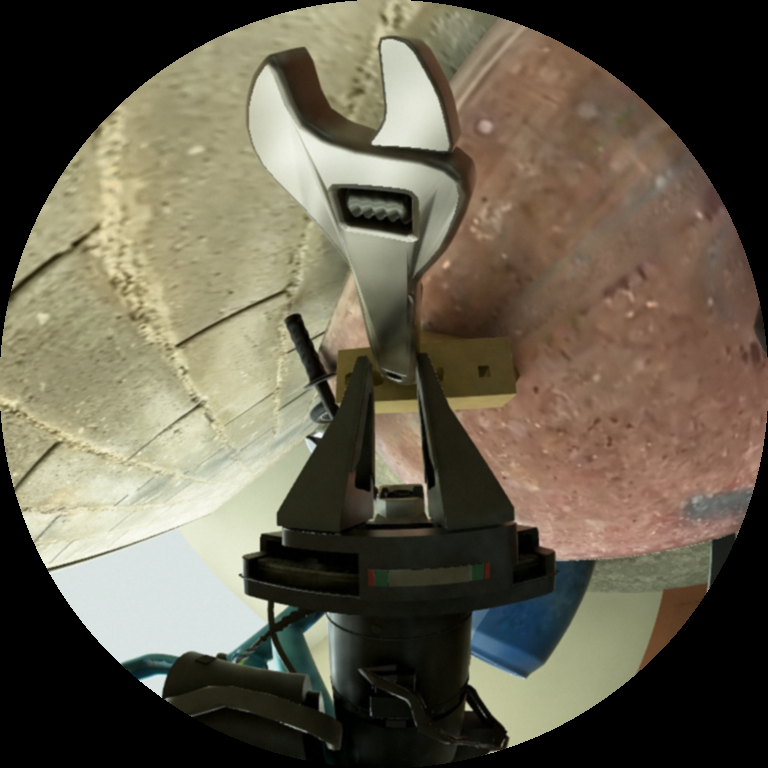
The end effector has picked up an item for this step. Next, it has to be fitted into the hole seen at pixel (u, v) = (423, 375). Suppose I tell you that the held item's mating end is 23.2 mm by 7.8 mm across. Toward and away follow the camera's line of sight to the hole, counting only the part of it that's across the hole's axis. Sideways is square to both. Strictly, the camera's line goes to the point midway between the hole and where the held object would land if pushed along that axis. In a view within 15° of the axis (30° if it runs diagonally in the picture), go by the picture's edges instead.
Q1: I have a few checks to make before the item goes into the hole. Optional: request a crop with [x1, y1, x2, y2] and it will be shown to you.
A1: [330, 280, 490, 440]
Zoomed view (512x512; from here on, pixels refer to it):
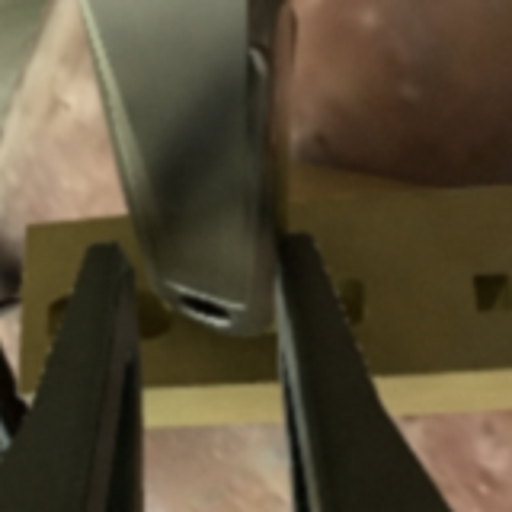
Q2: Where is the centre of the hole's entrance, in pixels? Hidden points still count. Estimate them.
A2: (298, 304)
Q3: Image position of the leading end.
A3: (217, 316)
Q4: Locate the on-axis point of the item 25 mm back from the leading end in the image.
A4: (213, 269)
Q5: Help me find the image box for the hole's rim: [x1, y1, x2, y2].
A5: [231, 276, 366, 333]
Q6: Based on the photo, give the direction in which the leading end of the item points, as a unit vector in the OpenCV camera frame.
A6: [0.08, 0.28, 0.96]
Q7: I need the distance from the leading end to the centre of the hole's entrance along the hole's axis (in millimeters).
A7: 1.1
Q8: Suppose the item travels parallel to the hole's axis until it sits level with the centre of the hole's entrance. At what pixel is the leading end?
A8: (218, 317)
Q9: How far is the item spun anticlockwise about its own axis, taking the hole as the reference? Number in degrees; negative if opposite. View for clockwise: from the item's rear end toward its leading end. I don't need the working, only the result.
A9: -21
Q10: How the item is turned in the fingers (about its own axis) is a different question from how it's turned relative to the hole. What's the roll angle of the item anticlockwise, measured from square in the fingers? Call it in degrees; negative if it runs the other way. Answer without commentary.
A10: -23
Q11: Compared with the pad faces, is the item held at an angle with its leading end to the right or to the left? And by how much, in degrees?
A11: 1 degree left
